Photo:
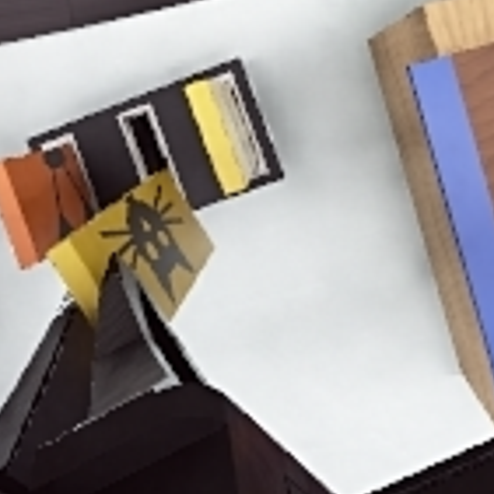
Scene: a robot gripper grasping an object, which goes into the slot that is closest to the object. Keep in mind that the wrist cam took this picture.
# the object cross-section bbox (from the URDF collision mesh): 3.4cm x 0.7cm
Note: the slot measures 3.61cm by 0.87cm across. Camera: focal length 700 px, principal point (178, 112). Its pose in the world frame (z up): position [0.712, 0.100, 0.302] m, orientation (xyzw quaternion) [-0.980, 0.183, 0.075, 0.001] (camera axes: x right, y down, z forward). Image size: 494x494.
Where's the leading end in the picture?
(183, 212)
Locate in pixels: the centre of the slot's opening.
(152, 158)
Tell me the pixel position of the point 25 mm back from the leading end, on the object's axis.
(165, 231)
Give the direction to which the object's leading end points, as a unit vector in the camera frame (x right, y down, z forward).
[0.23, -0.10, 0.97]
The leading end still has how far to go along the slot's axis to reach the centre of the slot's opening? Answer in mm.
Unclear when looking along the axis: probably 13 to 42 mm. A look from the side would help.
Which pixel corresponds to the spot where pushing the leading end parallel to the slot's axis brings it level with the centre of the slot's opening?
(191, 202)
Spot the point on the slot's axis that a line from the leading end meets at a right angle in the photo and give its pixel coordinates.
(140, 164)
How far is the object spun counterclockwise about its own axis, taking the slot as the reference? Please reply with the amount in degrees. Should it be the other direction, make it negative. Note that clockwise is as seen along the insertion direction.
+11.2
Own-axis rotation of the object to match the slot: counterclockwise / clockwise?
Clockwise
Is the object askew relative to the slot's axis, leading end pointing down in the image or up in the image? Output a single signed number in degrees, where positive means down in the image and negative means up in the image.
-4.4
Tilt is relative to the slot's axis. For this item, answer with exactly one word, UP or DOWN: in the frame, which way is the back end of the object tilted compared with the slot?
DOWN
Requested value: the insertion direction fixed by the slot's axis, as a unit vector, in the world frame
[0.00, 0.00, -1.00]
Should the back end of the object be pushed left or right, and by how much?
Right, 4.8°
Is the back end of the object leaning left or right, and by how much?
Left, 4.8°
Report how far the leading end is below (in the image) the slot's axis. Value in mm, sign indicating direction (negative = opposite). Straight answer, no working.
+17.2
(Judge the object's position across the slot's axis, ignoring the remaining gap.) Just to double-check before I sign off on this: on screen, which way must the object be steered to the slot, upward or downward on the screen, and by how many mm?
Upward, 17.2 mm
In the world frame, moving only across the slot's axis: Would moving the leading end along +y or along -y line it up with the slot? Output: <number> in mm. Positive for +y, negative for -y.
+21.6
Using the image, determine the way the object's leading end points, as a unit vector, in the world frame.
[0.11, 0.04, -0.99]
